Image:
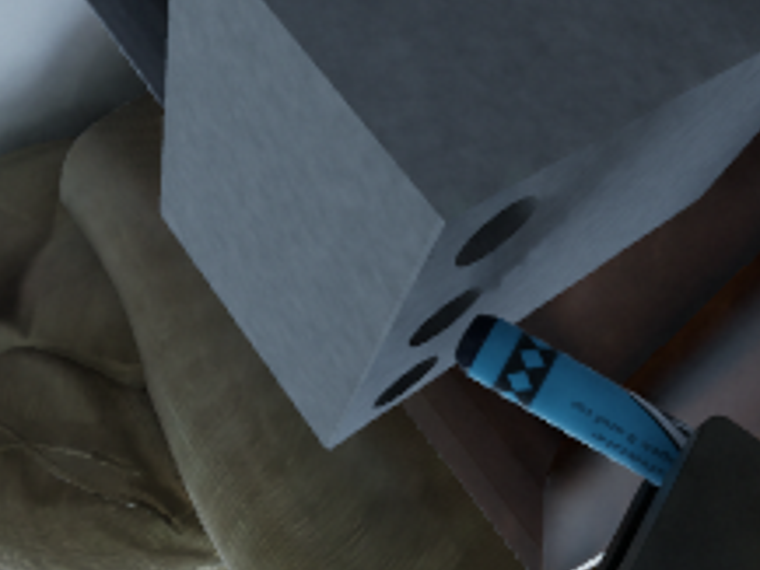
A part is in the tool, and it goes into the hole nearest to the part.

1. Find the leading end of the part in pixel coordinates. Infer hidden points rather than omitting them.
(462, 333)
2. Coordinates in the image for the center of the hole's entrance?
(446, 317)
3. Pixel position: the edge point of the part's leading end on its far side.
(462, 335)
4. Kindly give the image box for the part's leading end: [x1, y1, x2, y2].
[448, 309, 476, 358]
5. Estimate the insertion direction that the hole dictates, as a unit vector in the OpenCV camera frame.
[-0.63, -0.73, 0.26]
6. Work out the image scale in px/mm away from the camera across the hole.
1.7
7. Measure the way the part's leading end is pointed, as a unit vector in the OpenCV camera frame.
[-0.87, -0.49, 0.06]
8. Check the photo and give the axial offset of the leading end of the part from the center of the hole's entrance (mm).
2.5 mm
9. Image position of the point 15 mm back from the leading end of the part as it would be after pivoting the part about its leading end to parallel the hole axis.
(537, 428)
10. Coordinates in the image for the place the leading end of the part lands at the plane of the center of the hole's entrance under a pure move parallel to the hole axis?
(450, 318)
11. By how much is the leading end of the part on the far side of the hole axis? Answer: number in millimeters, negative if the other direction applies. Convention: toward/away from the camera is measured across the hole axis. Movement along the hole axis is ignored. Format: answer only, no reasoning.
2.3
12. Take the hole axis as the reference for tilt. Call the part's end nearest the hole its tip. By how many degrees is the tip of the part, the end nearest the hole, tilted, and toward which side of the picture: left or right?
21° to the left
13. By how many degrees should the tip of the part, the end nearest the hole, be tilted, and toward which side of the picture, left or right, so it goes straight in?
21° to the right
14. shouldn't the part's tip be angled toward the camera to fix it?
no
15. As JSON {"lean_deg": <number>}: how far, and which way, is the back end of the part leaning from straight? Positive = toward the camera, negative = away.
{"lean_deg": -8}
